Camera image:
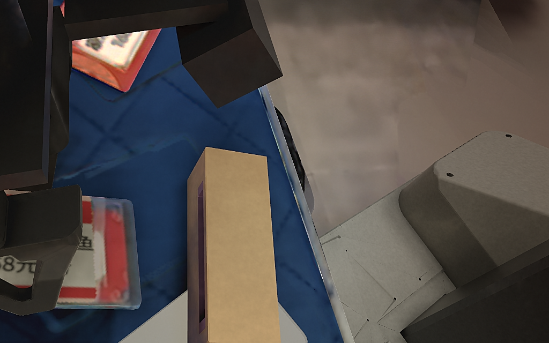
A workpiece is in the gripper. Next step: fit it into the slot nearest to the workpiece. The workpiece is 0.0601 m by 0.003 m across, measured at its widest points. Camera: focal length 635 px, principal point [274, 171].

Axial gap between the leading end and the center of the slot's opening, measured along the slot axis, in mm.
29.8 mm
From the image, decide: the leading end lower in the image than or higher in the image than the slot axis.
Lower
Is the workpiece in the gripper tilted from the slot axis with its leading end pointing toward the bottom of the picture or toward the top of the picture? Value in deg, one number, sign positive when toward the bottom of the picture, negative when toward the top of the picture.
-2
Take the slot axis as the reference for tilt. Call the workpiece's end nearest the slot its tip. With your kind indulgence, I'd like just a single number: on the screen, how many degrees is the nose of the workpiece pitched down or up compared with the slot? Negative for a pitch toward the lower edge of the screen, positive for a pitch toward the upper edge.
+2°
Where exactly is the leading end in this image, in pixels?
[136, 251]
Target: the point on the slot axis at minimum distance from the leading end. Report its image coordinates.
[138, 246]
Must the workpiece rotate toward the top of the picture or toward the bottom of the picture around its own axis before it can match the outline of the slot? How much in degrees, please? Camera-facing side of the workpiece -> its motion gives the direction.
13 deg down
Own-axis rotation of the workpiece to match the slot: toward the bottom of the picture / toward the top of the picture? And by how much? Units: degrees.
13 deg down
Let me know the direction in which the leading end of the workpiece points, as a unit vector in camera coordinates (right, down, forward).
[0.91, 0.11, 0.41]
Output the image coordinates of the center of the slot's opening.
[201, 252]
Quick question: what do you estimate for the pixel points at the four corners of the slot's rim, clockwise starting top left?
[202, 188], [204, 317], [199, 323], [198, 196]
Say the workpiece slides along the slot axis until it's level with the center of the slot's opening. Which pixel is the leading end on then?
[199, 257]
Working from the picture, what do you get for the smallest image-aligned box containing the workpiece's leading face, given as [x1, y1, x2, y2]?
[131, 200, 142, 308]
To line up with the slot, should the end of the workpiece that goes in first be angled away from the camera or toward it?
toward
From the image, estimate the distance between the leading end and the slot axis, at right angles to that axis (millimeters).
3.2
